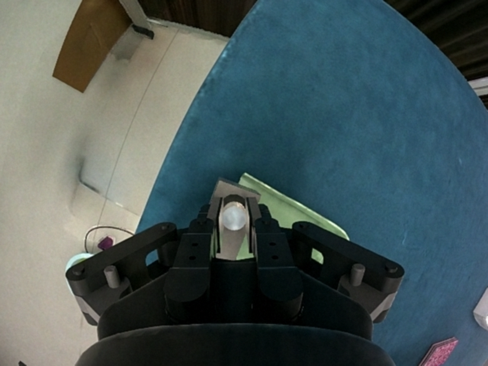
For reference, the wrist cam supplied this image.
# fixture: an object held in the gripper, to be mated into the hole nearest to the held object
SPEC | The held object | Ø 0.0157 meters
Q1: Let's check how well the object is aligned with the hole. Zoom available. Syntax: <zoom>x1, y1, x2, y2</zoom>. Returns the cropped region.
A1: <zoom>170, 160, 270, 260</zoom>
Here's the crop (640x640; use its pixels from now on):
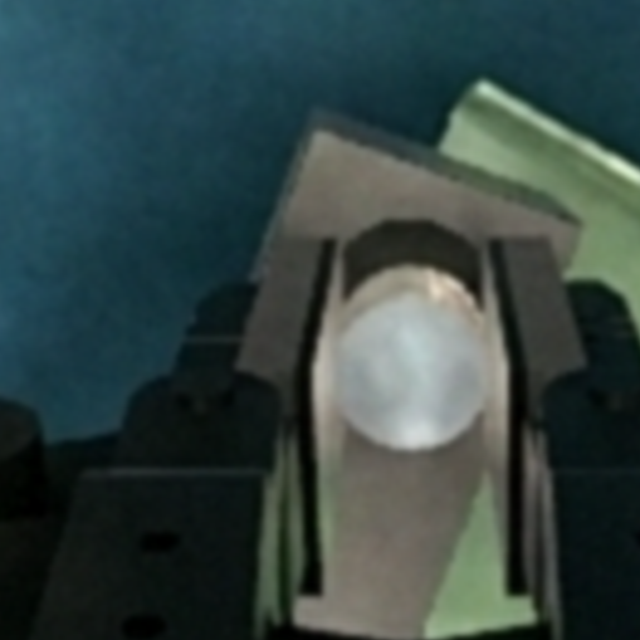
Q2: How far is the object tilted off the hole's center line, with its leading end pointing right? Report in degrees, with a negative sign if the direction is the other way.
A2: 3
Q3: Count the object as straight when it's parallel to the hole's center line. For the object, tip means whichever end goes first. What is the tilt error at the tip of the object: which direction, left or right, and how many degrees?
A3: Right, 3°
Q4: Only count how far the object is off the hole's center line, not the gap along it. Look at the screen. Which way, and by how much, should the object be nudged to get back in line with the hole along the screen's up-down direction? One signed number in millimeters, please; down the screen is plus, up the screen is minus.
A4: -2.9 mm
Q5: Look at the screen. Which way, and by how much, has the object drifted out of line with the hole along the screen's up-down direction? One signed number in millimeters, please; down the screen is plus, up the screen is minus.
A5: +2.9 mm
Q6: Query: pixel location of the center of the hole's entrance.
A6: (408, 306)
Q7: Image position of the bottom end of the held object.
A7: (410, 336)
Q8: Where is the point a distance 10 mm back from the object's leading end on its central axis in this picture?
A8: (410, 359)
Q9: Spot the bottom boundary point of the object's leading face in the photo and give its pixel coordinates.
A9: (410, 407)
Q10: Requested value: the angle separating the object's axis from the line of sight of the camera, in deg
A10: 13°
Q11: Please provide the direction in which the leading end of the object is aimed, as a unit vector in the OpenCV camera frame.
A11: [-0.04, -0.10, 0.99]
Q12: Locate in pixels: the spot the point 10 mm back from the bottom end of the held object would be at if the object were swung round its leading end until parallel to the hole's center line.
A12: (416, 359)
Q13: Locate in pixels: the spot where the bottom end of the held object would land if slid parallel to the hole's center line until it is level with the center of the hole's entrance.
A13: (408, 332)
